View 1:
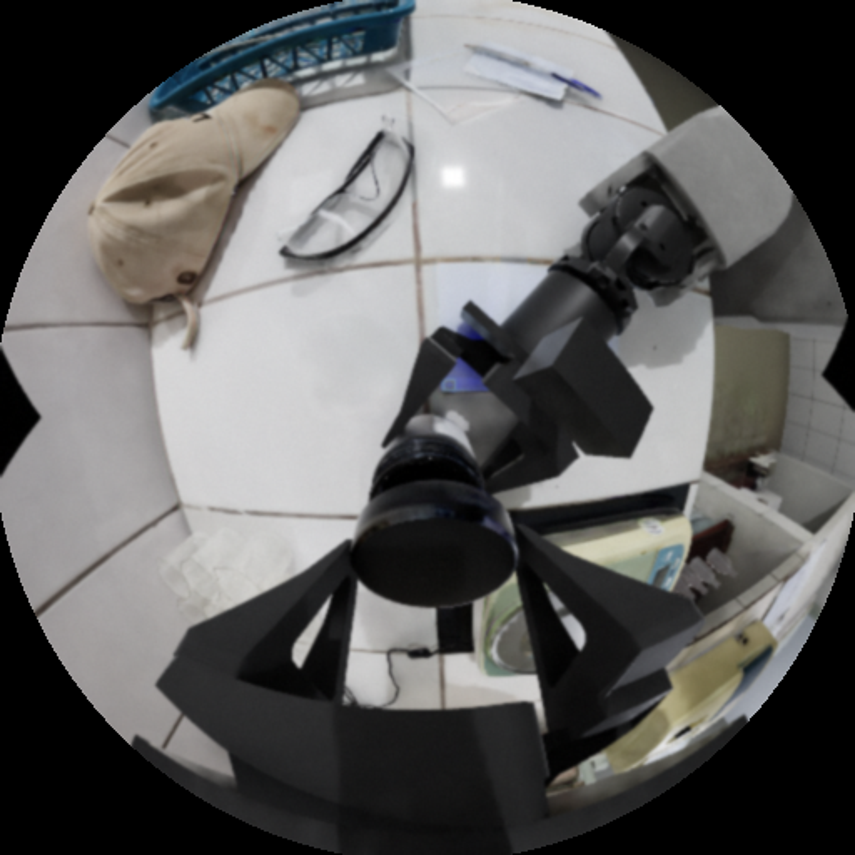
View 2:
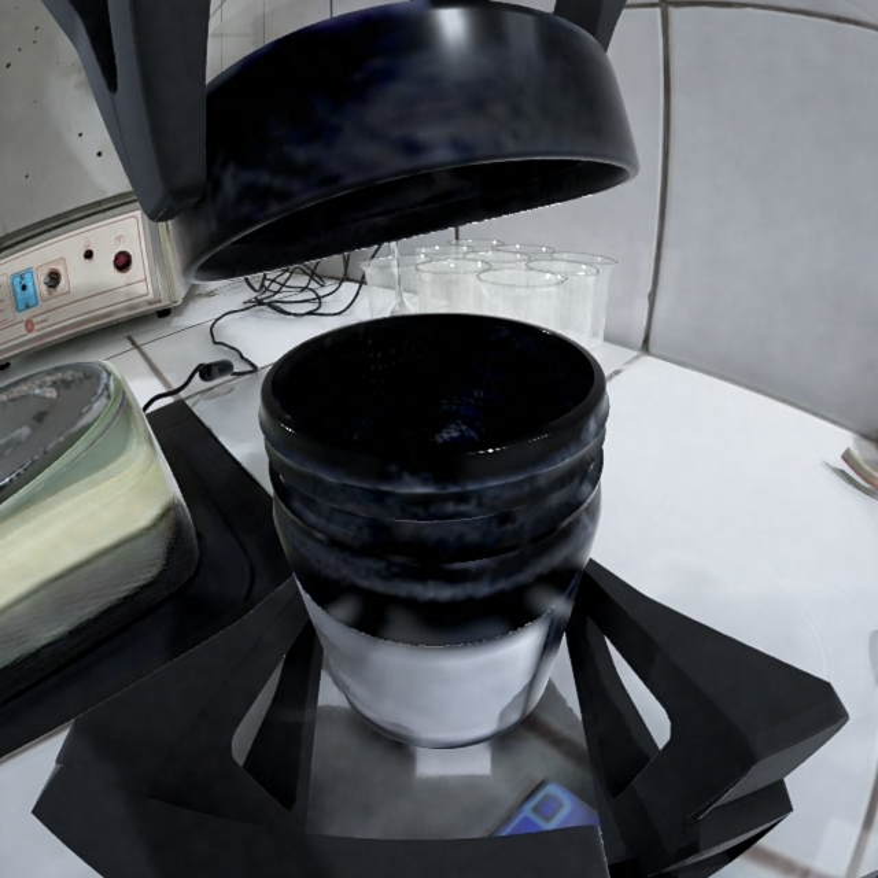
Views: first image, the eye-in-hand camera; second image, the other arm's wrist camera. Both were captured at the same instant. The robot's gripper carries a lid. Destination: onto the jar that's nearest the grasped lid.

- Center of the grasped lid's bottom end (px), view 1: (434, 539)
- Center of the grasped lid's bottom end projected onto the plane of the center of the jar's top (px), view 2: (417, 365)
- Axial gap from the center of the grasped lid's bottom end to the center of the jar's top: 0.023 m
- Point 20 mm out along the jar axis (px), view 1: (425, 536)
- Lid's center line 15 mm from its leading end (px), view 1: (435, 568)
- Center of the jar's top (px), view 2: (431, 358)
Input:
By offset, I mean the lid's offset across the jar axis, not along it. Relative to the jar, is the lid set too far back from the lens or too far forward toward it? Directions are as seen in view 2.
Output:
Too far forward toward the lens, 3 mm.
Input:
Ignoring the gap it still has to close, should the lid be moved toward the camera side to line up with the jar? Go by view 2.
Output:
No
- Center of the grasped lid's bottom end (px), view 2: (410, 220)
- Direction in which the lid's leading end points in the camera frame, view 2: [0.22, 0.90, 0.36]
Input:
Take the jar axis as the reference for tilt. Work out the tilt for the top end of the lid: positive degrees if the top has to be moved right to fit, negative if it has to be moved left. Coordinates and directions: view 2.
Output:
+11°
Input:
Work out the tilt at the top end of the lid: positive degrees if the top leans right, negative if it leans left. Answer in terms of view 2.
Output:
-11°
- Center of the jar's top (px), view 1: (426, 513)
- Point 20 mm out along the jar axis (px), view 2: (426, 238)
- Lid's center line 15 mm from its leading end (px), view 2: (387, 127)
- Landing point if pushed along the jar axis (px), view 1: (434, 512)
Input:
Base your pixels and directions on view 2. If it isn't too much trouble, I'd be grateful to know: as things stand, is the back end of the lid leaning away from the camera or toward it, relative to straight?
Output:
Away
